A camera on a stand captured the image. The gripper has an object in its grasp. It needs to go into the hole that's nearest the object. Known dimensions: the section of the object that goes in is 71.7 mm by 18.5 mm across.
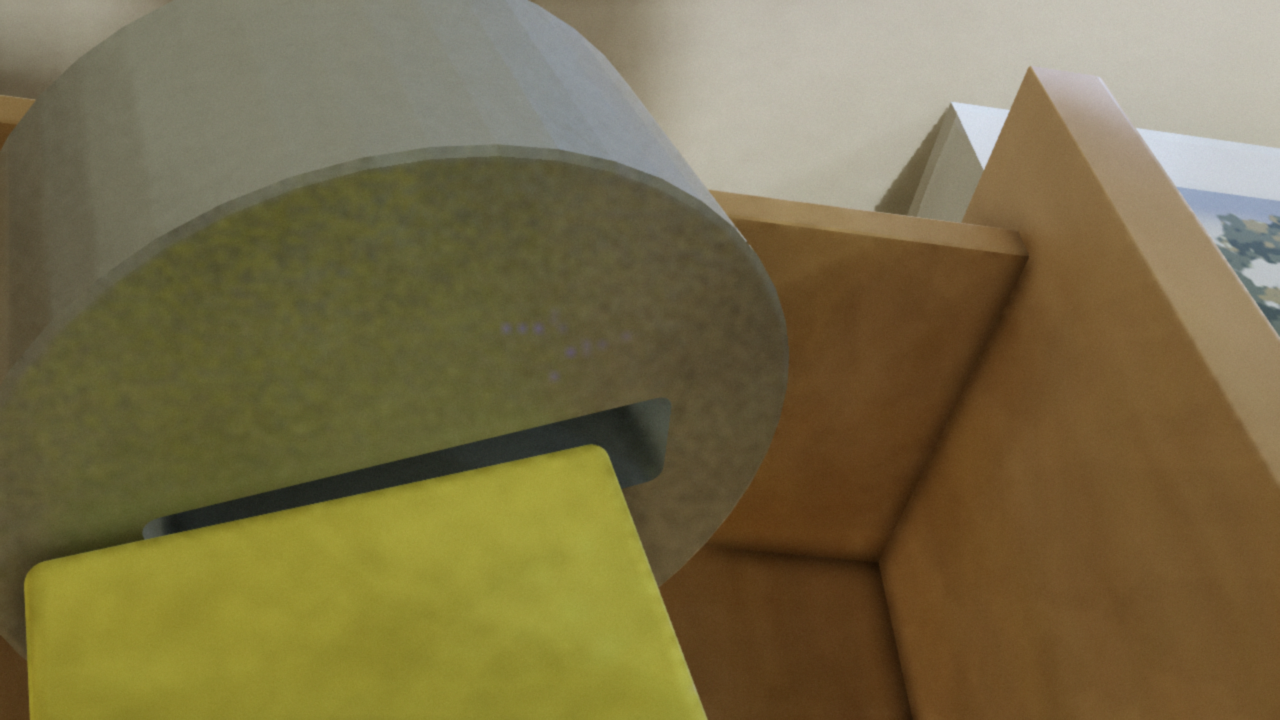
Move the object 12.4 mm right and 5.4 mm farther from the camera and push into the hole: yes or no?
No. Tilt the object's tail end 3 degrees right and 12 degrees closer to the camera, pivoting on its leading end. Then make that move, and slide it straight in.

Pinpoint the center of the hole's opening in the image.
(431, 497)

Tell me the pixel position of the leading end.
(340, 523)

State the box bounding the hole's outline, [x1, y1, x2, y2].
[138, 391, 673, 610]

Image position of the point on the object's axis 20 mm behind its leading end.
(372, 667)

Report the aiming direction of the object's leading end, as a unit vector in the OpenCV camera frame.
[-0.33, -0.80, 0.50]

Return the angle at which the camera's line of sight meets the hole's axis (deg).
51 degrees

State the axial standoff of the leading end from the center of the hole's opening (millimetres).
3.8 mm

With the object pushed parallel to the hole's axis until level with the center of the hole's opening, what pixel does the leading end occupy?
(334, 502)

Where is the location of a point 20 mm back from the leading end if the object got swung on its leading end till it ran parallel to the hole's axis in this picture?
(373, 650)
